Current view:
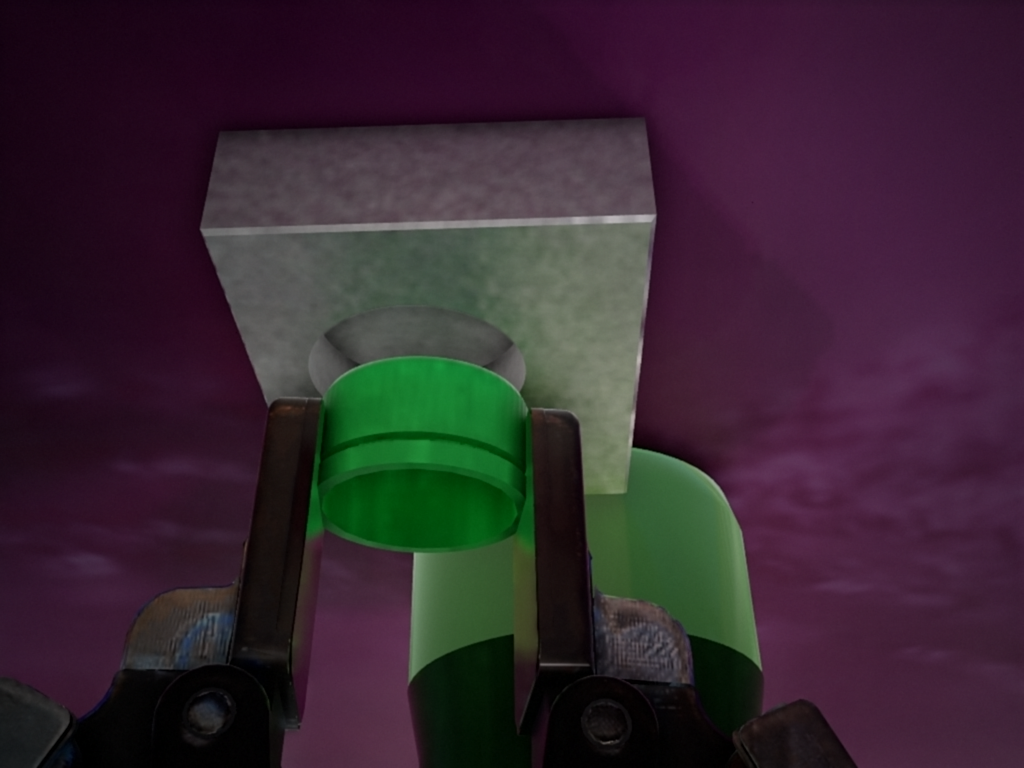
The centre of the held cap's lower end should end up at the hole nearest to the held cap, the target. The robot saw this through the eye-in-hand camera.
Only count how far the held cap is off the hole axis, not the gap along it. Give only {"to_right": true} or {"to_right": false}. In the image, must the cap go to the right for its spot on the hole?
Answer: {"to_right": false}
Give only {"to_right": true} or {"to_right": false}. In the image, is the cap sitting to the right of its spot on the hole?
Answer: {"to_right": true}
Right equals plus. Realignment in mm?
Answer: -1.3 mm
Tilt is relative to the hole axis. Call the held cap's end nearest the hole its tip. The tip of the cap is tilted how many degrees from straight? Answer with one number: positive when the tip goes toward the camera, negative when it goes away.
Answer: +4.6°
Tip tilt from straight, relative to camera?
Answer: 4.6° toward the camera.
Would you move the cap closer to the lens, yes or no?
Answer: Yes
